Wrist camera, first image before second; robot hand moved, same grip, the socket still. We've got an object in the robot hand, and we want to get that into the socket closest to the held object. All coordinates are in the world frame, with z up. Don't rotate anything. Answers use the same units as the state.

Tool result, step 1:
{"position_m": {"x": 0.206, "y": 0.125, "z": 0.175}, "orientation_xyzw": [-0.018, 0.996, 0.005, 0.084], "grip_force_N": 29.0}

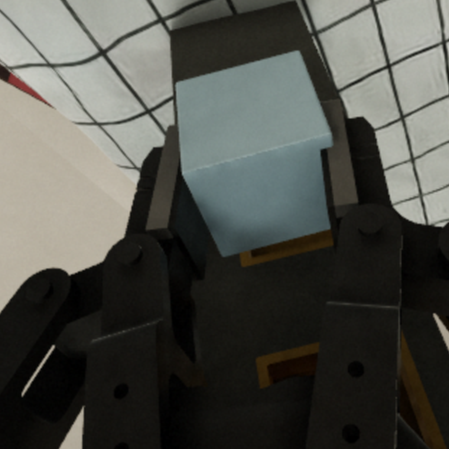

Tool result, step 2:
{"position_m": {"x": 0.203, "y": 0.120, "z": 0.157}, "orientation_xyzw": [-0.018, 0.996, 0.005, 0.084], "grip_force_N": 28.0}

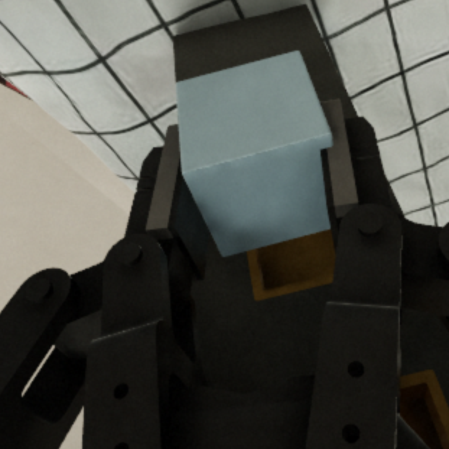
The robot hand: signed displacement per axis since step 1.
{"x": -0.003, "y": -0.005, "z": -0.018}

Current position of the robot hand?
{"x": 0.203, "y": 0.120, "z": 0.157}
